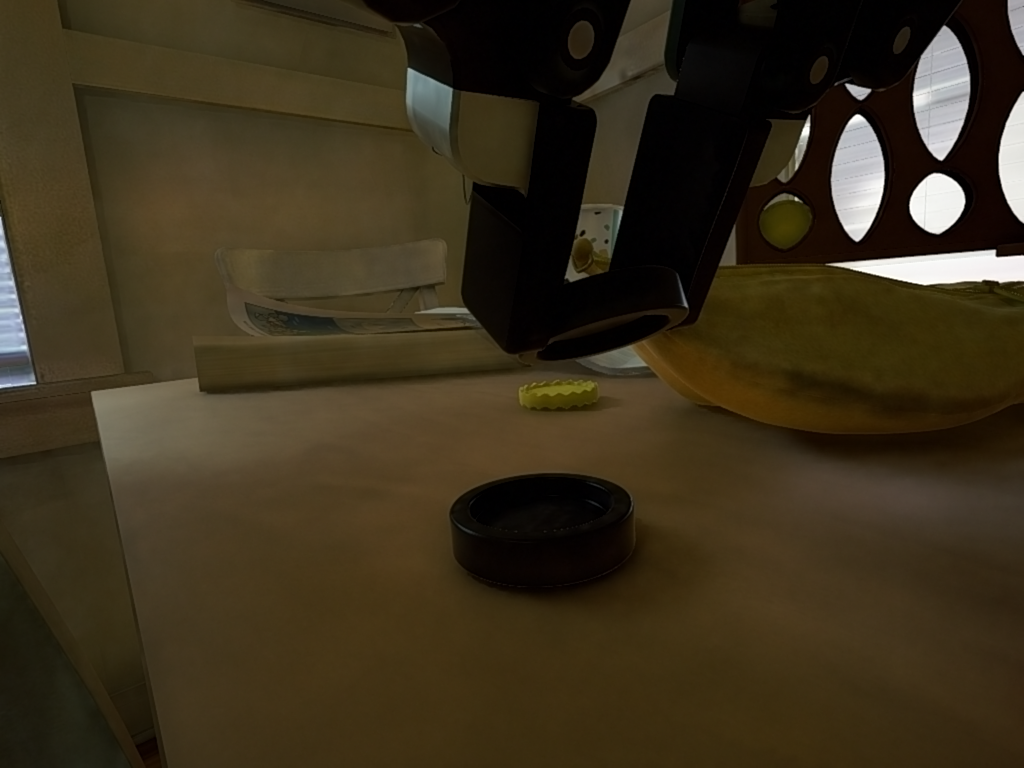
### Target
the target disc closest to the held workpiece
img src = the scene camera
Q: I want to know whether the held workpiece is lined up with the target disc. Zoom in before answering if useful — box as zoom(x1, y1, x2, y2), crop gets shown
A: zoom(360, 240, 810, 690)
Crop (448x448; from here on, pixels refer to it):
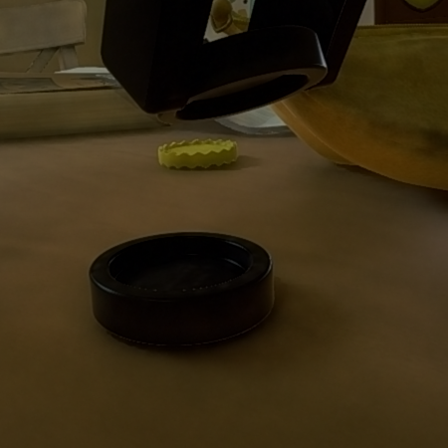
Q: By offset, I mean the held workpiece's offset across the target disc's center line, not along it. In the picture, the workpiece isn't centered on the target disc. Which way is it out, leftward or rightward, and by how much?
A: Rightward, 12.6 mm
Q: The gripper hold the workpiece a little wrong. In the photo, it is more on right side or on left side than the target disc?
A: Right side
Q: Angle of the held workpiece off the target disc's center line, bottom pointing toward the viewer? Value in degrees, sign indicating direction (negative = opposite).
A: 17
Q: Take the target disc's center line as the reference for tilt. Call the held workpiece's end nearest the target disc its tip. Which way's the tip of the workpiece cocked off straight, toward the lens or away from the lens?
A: Toward
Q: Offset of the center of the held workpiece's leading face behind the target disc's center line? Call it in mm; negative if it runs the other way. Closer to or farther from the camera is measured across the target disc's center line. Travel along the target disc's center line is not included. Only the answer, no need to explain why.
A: 10.8
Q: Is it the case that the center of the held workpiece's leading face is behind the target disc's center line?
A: Yes
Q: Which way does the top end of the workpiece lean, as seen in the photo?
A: Left
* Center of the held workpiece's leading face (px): (241, 99)
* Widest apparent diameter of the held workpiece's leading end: 177 px
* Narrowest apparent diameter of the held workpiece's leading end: 33 px
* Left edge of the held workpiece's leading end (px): (157, 121)
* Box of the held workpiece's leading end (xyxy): [157, 67, 328, 125]
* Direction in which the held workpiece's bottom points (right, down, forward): [0.24, 0.96, -0.15]
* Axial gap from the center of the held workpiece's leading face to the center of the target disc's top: 26.1 mm
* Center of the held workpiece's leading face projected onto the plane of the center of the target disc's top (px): (248, 236)
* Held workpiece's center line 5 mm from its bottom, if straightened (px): (239, 71)
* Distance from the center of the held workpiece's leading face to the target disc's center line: 16.6 mm
